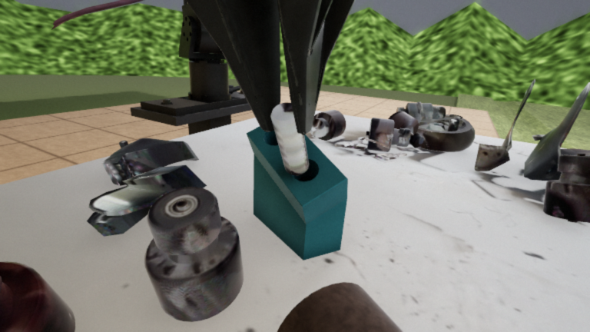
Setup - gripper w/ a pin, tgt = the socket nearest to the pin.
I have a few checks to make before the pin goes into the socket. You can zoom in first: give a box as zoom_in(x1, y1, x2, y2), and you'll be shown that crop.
zoom_in(240, 90, 350, 200)
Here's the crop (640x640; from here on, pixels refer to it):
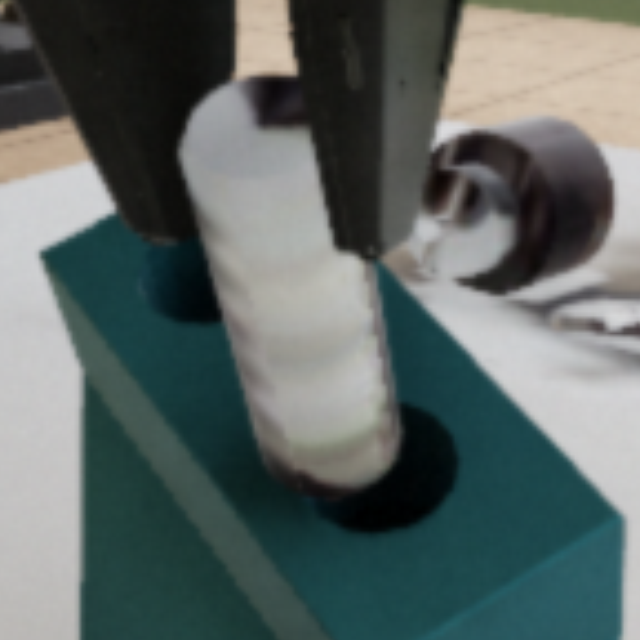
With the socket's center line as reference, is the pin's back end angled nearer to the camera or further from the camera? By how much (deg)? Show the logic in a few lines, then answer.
If it were straight, the pin would be seen about 38° from end-on
It's seen about 37° from end-on
Its back end leans 38 - 37 = 1° nearer to the camera, so its leading end points further from the camera
Answer: Nearer, 1 degree
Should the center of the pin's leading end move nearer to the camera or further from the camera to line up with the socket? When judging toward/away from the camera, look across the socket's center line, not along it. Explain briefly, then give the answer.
Leading end at (333, 449), socket at (377, 465)
Gap along the axis ≈ 1.1 mm
Pushed straight in, it lands at (334, 457)
Its miss has a component of 15.8 px further from the camera
Scale that way ≈ 9.32 px/mm
Offset = 15.8 / 9.32 = 1.7 mm
Answer: Nearer
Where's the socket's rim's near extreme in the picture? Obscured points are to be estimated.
(389, 532)
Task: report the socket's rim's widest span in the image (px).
165 px
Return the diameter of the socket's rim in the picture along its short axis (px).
130 px
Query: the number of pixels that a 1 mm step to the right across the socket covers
11.7
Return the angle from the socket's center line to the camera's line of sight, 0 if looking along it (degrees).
37 degrees
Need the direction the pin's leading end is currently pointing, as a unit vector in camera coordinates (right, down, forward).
[0.14, 0.59, 0.80]
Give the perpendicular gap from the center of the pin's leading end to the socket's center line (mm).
3.9 mm
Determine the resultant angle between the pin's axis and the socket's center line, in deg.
1 degree
